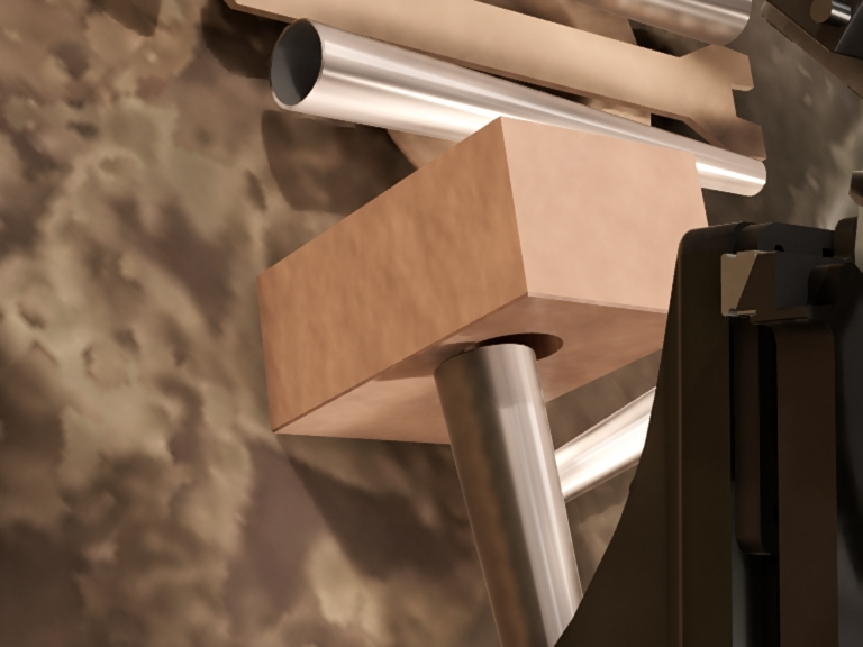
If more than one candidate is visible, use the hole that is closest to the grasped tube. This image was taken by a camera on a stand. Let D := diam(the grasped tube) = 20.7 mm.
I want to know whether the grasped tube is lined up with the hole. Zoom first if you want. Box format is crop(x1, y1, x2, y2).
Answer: crop(310, 147, 810, 647)
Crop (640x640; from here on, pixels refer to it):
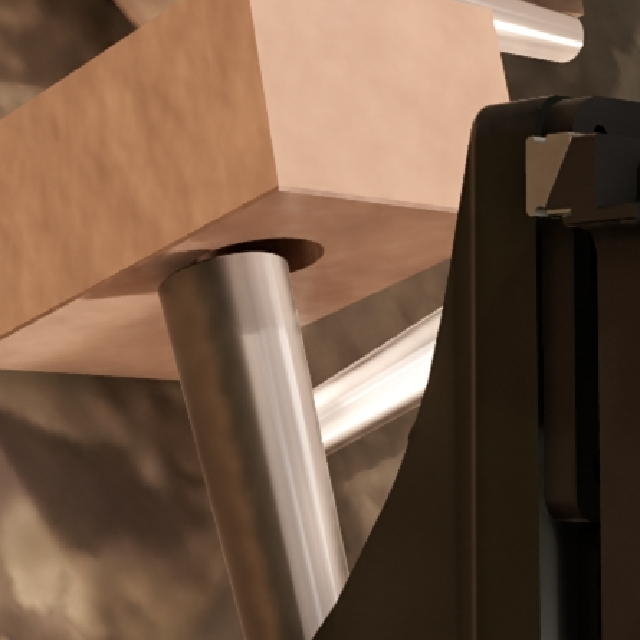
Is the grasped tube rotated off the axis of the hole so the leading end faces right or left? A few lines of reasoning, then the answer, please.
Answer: Leading end at (222, 275)
50 mm back along its center line: (291, 587)
If it were straight, that would be at (268, 592)
The difference has a component of 24.1 px right
At about 6.69 px/mm, that's 24.1 / 6.69 = 3.6 mm
Its back end leans asin(3.6 / 50) = 4° that way, so its leading end points left
So: Left
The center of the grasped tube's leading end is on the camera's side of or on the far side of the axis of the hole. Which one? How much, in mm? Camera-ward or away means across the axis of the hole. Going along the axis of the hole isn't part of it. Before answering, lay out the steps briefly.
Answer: Leading end at (222, 275), hole at (256, 260)
Gap along the axis ≈ 1.5 mm
Pushed straight in, it lands at (220, 266)
Its miss has a component of 0.6 px away from the camera
Scale that way ≈ 1.88 px/mm
Offset = 0.6 / 1.88 = 0.3 mm
So: 0.3 mm to the far side
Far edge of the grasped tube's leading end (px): (225, 295)
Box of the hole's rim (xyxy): [188, 237, 324, 282]
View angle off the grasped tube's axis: 72°
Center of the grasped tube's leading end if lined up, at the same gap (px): (257, 269)
